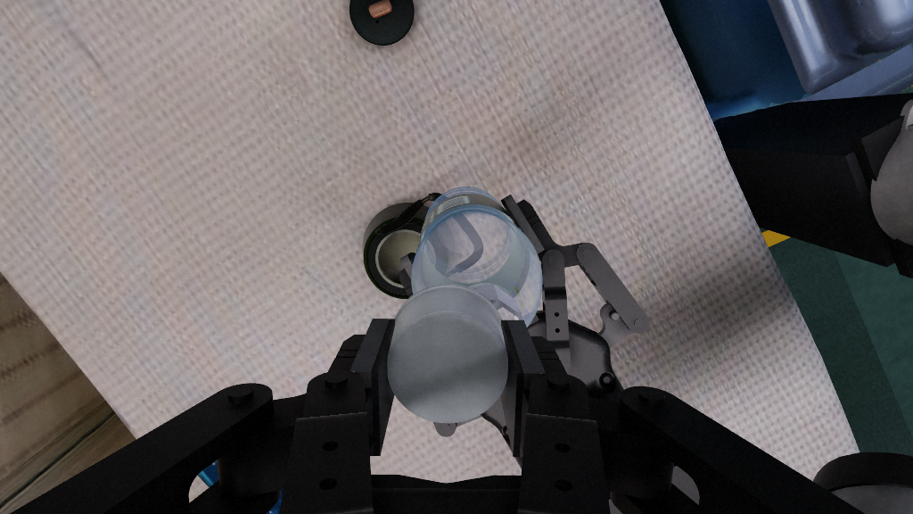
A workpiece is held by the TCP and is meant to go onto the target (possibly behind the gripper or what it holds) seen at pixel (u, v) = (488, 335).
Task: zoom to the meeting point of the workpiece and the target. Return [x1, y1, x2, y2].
[330, 230, 580, 480]
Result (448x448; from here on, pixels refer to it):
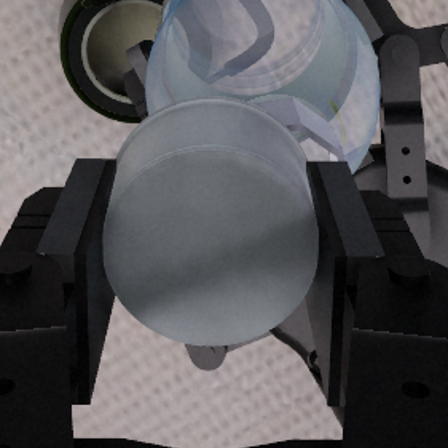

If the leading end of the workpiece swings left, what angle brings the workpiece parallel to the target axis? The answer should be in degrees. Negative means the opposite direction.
+0.3

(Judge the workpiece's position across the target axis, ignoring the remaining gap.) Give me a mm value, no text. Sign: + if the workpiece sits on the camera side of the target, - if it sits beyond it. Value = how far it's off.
11

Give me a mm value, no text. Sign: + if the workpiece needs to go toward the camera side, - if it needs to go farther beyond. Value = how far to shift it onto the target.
-11
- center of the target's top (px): [283, 188]
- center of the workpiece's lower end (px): [211, 192]
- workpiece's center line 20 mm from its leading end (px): [210, 247]
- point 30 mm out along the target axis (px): [297, 258]
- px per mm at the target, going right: 5.1
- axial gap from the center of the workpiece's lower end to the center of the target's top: 24 mm
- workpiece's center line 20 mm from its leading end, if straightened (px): [211, 245]
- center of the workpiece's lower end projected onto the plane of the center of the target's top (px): [211, 143]
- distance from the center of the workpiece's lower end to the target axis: 17 mm
